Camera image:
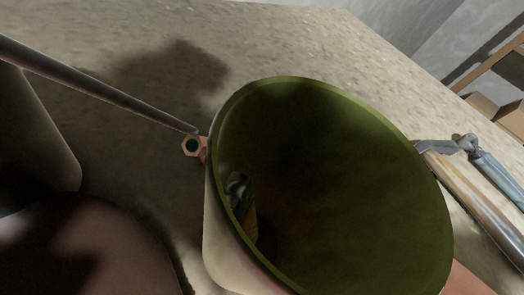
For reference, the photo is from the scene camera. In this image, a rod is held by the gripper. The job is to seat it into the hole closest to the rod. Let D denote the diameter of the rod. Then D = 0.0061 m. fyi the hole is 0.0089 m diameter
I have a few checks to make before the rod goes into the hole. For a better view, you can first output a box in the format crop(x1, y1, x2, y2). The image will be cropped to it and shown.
crop(150, 90, 250, 190)
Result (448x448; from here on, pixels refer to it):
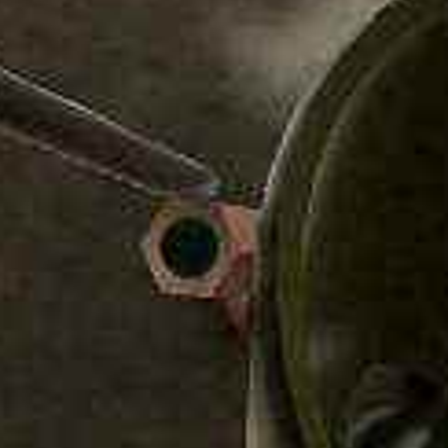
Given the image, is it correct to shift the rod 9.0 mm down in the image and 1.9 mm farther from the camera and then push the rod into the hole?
Not yet. Tilt the rod's rear end 8 degrees down in the image and 8 degrees closer to the camera, pivoting on its leading end. Then make that move, and guide it straight in.
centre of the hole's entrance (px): (189, 248)
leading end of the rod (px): (203, 189)
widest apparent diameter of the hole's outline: 59 px
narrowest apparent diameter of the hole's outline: 55 px
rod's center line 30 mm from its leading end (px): (59, 125)
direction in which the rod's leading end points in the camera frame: [0.26, 0.18, 0.95]
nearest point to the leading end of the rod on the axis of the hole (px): (183, 247)
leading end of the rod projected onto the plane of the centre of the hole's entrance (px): (208, 190)
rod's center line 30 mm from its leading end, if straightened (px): (85, 165)
